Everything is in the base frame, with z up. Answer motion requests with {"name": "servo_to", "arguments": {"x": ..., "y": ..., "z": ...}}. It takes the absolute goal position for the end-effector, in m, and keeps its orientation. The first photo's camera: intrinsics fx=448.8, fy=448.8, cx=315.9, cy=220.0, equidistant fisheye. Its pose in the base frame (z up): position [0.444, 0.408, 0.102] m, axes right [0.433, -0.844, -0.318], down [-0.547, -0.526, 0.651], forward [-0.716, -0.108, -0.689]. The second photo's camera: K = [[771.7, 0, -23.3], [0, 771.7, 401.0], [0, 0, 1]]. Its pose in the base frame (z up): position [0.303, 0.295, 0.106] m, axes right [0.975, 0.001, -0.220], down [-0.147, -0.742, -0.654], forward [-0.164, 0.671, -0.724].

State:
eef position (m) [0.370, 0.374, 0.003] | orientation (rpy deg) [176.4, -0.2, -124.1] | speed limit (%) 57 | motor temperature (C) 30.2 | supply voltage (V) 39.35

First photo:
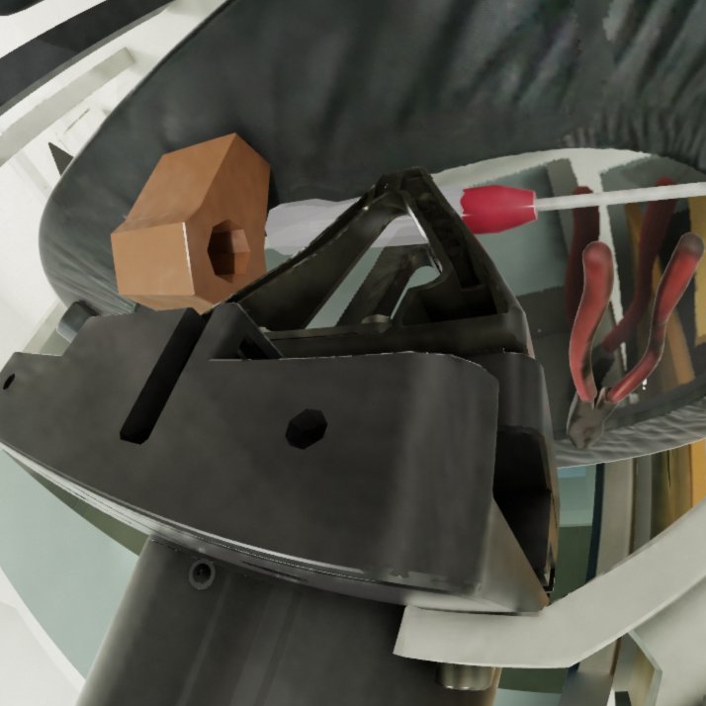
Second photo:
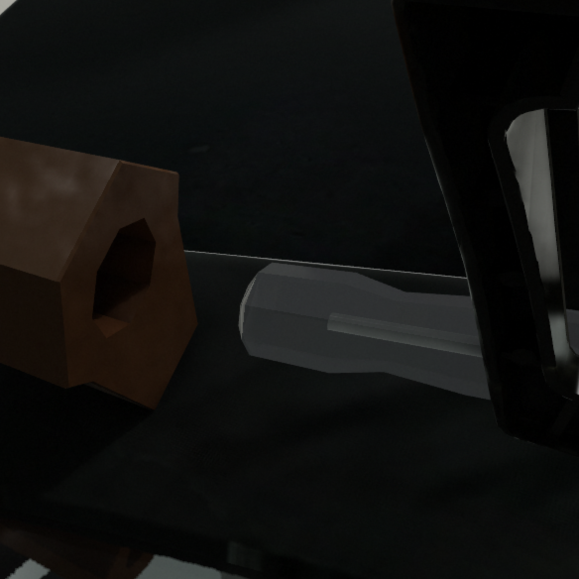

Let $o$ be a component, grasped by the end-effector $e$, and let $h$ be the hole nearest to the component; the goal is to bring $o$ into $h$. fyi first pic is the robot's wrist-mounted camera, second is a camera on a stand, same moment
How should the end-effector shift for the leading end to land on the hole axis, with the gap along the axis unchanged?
{"name": "servo_to", "arguments": {"x": 0.367, "y": 0.370, "z": 0.006}}
